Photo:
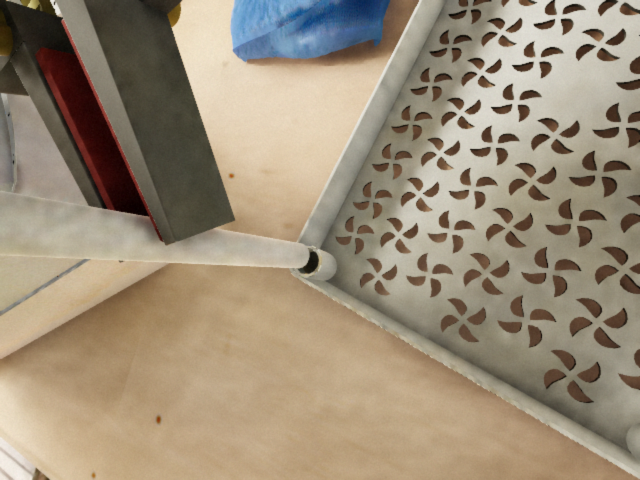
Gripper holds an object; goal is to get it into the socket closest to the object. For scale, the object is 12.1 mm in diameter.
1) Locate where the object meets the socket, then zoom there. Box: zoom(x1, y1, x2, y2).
zoom(240, 190, 340, 290)
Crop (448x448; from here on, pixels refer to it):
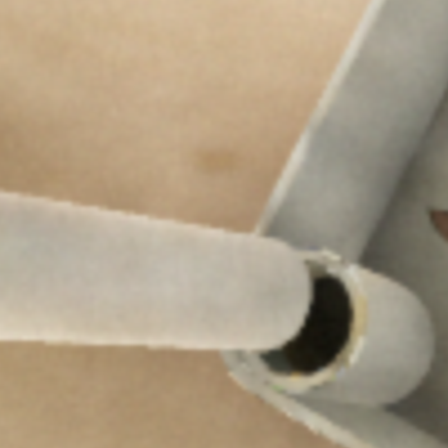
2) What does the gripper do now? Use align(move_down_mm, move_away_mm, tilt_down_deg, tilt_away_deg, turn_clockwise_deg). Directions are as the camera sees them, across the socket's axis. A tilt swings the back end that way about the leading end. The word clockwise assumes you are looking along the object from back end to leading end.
align(1.4, -3.2, -7, -7, 0)
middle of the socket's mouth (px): (297,318)
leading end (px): (265,294)
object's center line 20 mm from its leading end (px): (149,281)
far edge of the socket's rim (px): (249,302)
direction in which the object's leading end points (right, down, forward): [0.49, 0.11, 0.86]
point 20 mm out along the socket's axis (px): (216,292)
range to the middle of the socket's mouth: 14.9 cm
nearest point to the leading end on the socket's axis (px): (286,315)
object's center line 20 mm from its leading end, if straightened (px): (177,264)
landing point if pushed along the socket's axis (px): (276,298)
